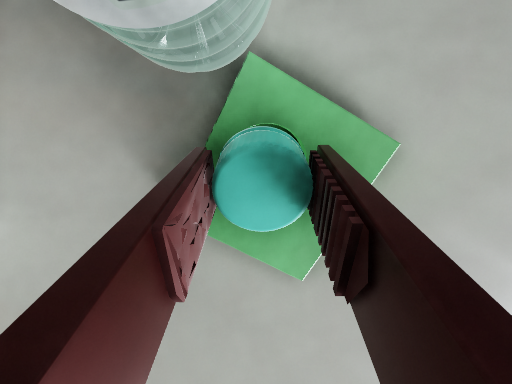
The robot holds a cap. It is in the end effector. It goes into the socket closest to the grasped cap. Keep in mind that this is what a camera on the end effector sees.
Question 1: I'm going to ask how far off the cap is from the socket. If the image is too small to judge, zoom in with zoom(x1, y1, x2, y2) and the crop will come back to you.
zoom(160, 60, 310, 210)
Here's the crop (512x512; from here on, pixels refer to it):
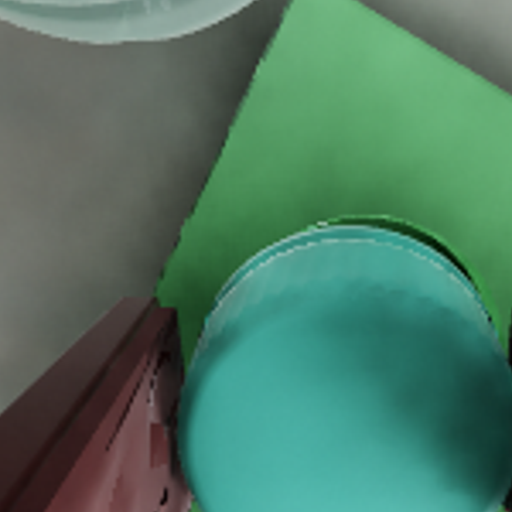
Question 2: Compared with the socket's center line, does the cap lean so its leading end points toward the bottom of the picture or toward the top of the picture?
up
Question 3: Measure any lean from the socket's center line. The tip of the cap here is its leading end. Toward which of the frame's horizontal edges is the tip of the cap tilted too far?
Toward the top edge
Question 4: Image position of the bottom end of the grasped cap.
(347, 378)
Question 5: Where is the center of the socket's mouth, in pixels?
(365, 360)
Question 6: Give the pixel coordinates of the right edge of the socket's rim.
(504, 361)
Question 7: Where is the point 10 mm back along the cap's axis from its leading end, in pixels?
(348, 419)
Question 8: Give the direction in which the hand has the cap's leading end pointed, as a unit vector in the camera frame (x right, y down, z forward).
[0.01, -0.50, 0.87]
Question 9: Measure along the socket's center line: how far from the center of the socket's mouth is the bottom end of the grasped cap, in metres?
Can't tell exactly when looking along the axis: probably 0.003 to 0.014 m. A side view would settle it.
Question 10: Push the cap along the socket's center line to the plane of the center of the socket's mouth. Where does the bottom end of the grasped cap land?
(346, 362)
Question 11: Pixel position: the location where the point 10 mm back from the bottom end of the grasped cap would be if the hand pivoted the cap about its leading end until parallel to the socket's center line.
(348, 397)
